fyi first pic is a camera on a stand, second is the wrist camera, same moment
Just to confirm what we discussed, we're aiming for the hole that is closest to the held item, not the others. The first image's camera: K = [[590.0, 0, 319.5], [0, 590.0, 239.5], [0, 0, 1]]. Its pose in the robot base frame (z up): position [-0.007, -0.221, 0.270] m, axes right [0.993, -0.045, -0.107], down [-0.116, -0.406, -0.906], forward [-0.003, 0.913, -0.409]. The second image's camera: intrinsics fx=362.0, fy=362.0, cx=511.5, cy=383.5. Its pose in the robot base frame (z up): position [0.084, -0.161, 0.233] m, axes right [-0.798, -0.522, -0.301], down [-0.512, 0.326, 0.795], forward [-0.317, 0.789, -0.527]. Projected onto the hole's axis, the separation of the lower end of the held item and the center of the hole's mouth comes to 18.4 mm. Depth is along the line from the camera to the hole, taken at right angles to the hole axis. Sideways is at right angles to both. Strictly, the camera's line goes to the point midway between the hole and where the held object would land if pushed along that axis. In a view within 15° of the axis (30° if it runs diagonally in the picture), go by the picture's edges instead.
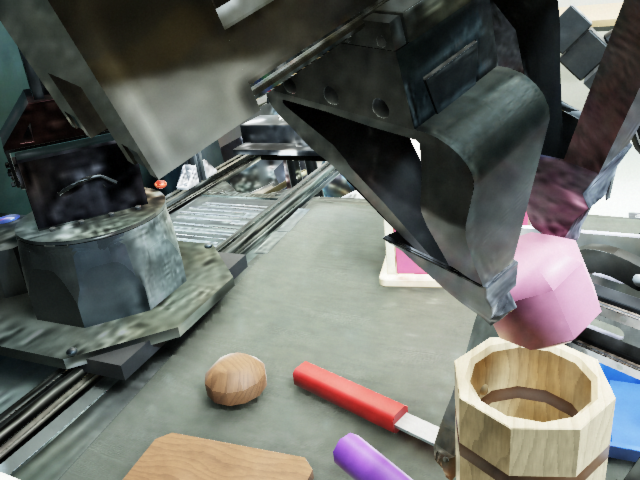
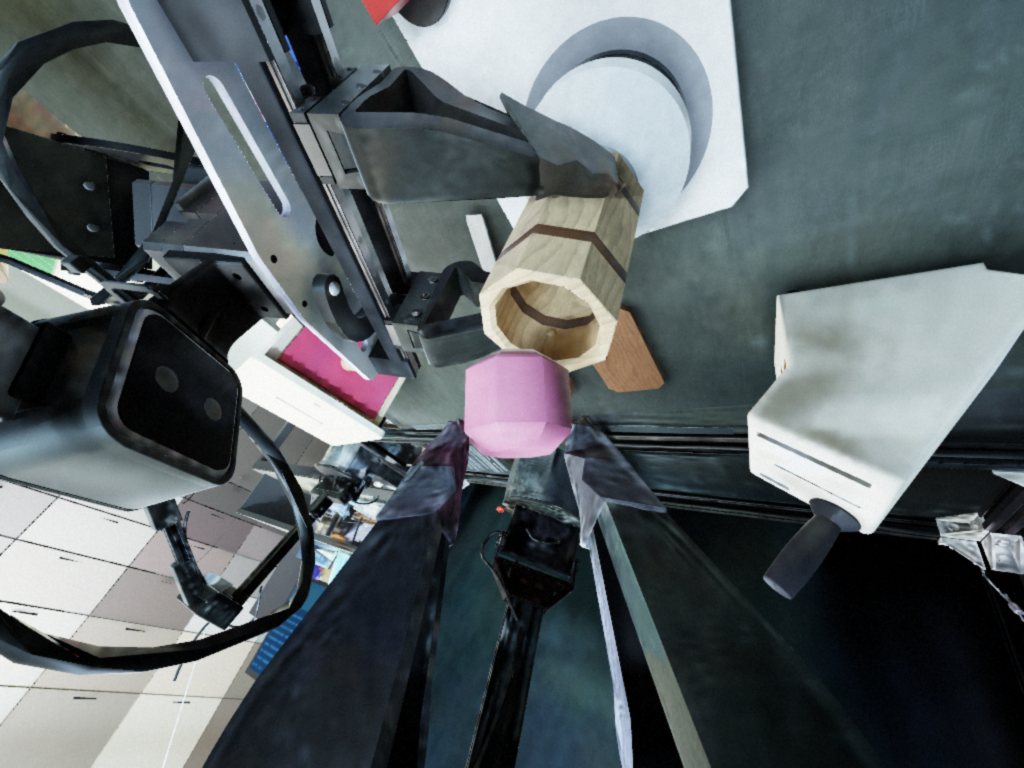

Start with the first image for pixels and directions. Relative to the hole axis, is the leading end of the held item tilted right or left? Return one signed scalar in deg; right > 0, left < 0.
21

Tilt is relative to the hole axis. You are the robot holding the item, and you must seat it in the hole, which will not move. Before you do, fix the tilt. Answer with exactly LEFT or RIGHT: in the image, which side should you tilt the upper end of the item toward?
RIGHT

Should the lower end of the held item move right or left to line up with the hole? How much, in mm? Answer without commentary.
Left, 5 mm

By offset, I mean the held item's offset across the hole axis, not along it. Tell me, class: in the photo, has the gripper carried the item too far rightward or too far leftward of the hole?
It has carried it too far rightward.

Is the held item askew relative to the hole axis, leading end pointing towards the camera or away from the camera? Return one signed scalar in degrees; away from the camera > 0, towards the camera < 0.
8

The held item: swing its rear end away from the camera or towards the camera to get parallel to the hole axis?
Away
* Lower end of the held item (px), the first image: [552, 324]
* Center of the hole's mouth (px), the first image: [530, 378]
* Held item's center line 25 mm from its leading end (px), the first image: [520, 253]
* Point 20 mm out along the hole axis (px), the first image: [533, 320]
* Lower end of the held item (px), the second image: [515, 363]
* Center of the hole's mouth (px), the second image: [544, 327]
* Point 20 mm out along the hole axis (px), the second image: [526, 377]
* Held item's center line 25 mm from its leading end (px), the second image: [518, 452]
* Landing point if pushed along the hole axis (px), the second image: [533, 317]
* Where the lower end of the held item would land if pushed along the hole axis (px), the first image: [548, 378]
